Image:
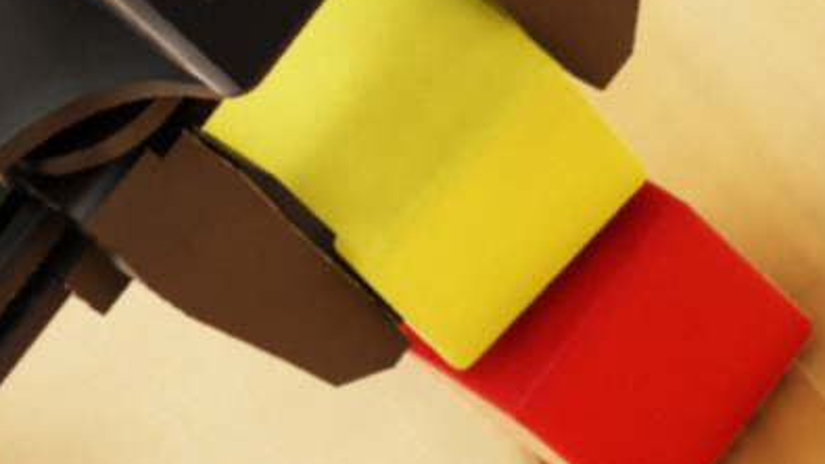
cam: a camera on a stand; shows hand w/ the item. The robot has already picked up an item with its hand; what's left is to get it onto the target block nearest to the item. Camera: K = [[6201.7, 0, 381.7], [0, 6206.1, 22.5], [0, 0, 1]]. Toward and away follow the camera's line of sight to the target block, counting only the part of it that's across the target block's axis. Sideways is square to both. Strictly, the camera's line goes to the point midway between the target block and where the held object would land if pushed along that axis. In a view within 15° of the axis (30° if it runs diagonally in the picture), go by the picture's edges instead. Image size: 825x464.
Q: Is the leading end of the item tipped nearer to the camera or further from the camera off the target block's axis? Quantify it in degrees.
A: further, 15°
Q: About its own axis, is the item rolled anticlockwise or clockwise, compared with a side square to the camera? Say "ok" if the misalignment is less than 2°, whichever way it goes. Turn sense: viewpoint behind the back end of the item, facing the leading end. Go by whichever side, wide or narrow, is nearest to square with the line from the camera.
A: anticlockwise
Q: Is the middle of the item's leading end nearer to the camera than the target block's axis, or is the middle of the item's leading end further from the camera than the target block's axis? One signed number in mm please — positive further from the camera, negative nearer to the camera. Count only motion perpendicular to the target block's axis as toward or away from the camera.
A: 5.4
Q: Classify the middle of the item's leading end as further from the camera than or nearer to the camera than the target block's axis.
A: further
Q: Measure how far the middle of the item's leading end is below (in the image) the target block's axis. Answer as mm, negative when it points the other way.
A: -1.3
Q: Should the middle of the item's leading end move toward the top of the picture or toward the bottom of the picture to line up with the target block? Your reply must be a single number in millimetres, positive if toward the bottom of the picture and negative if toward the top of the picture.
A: 1.3
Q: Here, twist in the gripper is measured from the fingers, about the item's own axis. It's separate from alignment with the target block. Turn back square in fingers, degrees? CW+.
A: -6°
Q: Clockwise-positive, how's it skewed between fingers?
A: +6°
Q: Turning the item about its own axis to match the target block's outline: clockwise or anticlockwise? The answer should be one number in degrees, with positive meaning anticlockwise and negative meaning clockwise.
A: 6
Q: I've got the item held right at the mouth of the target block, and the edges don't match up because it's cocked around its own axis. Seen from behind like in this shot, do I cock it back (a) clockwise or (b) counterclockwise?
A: b
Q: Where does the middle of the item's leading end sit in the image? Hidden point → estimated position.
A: [474, 200]
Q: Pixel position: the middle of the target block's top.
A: [522, 259]
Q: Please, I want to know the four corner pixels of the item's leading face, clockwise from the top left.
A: [484, 27], [655, 176], [465, 378], [297, 223]
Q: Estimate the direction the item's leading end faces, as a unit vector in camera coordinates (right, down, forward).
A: [0.37, 0.42, 0.83]
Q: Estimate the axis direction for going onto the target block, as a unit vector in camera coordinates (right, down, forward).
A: [0.56, 0.52, 0.65]
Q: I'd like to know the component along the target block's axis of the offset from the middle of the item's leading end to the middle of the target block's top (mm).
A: 6.1 mm
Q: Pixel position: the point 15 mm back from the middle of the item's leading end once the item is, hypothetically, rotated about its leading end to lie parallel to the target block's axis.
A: [398, 131]
